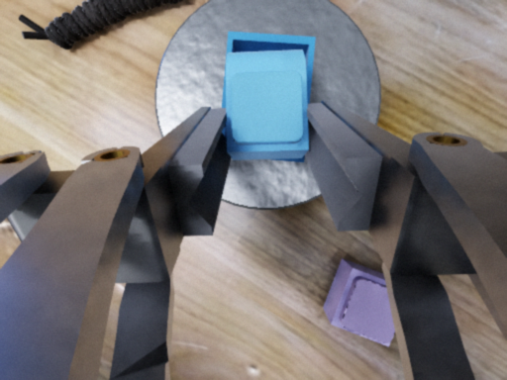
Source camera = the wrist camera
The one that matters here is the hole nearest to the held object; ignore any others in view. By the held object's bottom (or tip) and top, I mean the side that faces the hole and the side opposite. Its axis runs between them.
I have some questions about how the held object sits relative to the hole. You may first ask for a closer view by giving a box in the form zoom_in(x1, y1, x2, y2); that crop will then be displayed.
zoom_in(140, 0, 420, 280)
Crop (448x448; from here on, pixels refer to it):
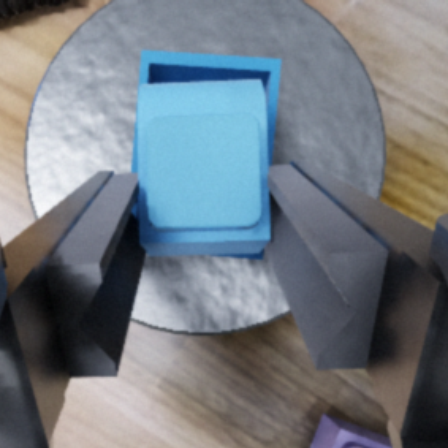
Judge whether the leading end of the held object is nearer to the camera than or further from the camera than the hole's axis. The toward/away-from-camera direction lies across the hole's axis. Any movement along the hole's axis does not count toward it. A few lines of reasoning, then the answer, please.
Bottom at (201, 172), hole at (202, 154)
Gap along the axis ≈ 7.4 mm
Pushed straight in, it lands at (201, 180)
Its miss has a component of 25.5 px nearer to the camera
Scale that way ≈ 3.29 px/mm
Offset = 25.5 / 3.29 = 7.8 mm
So: nearer
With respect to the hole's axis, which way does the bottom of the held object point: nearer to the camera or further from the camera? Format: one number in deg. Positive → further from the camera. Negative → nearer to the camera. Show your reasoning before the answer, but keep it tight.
If it were straight, the held object would be seen about 17° from end-on
It's seen about 20° from end-on
Its top leans 20 - 17 = 3° further from the camera, so its bottom points nearer to the camera
So: -3
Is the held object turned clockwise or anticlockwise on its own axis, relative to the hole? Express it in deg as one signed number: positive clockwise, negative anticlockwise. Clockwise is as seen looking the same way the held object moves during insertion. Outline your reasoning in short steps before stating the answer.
Across its bottom, its midline runs from (147, 174) to (257, 170)
Matched to the hole, that would run from (147, 168) to (256, 177)
So it's rolled about 6° anticlockwise
So: -6
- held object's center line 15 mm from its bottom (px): (202, 151)
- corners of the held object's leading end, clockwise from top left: (145, 94), (254, 90), (259, 253), (148, 256)
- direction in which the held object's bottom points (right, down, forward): [0.04, 0.05, 1.00]
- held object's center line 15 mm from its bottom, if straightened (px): (202, 155)
